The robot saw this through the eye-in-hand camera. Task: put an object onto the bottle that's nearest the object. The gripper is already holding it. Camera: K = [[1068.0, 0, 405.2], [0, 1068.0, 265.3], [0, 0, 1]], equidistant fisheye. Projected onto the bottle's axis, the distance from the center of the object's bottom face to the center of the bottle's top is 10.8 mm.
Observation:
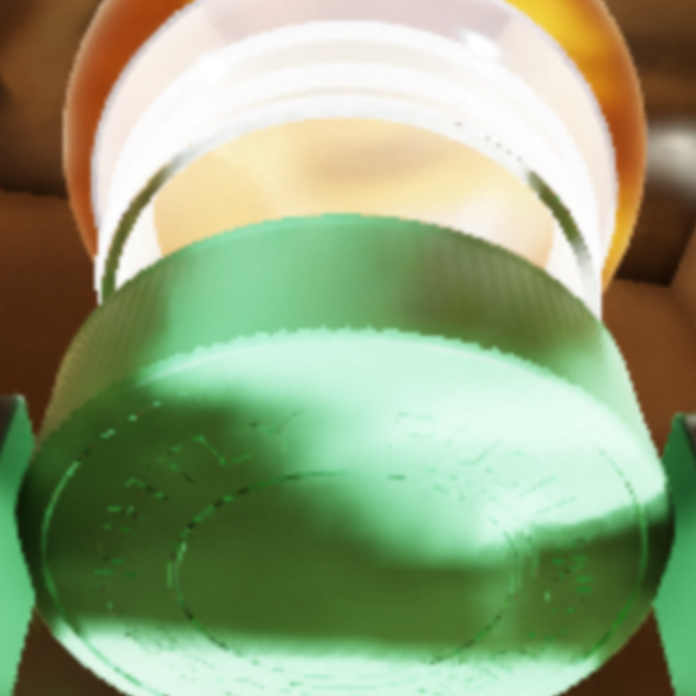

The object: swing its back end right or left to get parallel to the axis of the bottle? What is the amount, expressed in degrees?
1° left

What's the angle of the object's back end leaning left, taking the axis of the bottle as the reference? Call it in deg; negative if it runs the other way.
-1

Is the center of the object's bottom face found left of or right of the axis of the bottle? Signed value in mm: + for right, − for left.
-0.4

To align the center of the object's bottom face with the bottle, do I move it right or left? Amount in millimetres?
0.4 mm right

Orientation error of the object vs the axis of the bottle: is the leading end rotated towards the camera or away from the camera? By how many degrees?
4° towards

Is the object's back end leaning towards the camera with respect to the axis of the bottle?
no

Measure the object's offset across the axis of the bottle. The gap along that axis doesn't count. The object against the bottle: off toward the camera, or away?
away
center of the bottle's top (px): (349, 338)
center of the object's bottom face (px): (343, 460)
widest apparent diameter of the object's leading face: 582 px
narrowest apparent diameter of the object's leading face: 412 px
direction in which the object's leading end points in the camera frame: [-0.05, -0.59, 0.81]
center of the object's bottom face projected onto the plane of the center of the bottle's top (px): (344, 402)
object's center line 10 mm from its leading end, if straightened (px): (342, 521)
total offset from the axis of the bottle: 9.8 mm
